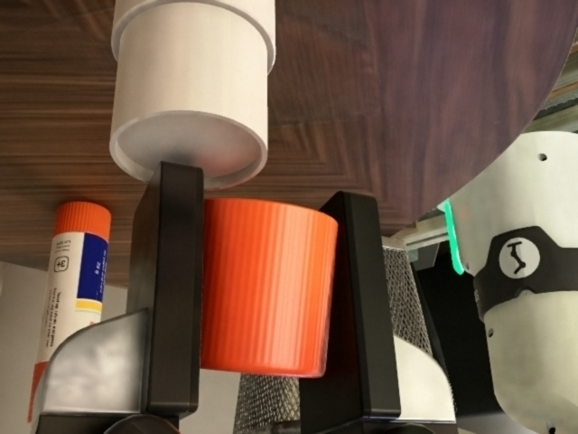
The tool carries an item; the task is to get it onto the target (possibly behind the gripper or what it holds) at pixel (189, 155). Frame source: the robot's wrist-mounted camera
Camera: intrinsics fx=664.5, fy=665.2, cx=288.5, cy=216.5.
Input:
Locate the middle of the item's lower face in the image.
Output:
(259, 217)
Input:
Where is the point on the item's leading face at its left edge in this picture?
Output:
(179, 208)
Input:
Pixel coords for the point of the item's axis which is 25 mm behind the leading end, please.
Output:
(243, 367)
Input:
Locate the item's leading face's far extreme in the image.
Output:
(256, 231)
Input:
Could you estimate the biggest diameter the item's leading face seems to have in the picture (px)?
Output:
159 px
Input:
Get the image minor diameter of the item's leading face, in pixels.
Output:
32 px
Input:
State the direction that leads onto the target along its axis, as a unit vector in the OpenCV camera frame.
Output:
[-0.02, -0.90, 0.43]
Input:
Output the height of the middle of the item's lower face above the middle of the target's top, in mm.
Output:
3.8 mm
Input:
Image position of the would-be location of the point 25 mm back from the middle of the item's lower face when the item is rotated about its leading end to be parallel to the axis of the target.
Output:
(259, 364)
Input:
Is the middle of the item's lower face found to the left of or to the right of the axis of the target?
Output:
Right
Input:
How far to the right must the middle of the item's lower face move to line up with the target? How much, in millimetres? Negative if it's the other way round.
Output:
-11.3
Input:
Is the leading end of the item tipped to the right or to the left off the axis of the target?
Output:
Right
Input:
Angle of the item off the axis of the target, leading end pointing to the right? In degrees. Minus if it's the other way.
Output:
5
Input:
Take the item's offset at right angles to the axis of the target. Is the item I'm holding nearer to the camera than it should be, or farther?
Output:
It's farther than it should be.
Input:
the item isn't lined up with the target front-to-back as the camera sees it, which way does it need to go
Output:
forward, toward the camera
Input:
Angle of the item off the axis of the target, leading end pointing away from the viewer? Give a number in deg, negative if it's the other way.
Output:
-14
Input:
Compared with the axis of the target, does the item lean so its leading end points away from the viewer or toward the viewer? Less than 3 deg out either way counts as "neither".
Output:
Toward
